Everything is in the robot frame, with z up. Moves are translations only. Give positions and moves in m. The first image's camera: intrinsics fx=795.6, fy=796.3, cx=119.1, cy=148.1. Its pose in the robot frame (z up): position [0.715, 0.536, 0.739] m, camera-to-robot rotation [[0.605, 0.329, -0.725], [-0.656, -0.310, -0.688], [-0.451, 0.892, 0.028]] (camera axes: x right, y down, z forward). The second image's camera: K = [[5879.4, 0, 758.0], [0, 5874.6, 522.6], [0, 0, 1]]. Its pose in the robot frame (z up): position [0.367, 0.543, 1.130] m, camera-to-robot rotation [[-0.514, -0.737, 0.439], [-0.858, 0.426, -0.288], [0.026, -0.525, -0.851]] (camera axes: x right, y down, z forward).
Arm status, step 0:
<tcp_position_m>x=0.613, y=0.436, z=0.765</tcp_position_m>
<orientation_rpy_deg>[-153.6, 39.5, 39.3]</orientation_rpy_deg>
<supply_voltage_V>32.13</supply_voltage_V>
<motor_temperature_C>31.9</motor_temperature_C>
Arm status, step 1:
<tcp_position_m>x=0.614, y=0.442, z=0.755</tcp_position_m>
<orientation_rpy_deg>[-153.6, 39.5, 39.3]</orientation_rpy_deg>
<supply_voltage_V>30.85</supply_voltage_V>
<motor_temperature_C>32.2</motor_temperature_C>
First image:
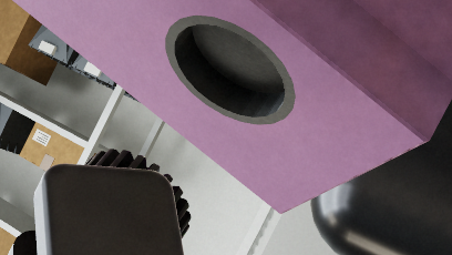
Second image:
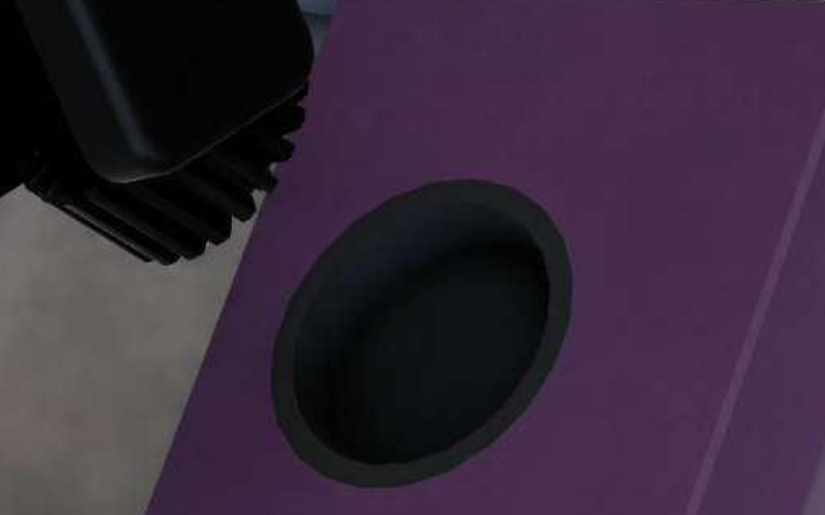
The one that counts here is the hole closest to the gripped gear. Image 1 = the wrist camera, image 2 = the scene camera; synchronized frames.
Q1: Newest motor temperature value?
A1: 32.2 C
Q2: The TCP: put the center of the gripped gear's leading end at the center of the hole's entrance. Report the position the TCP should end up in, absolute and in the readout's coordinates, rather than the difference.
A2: x=0.607, y=0.428, z=0.726
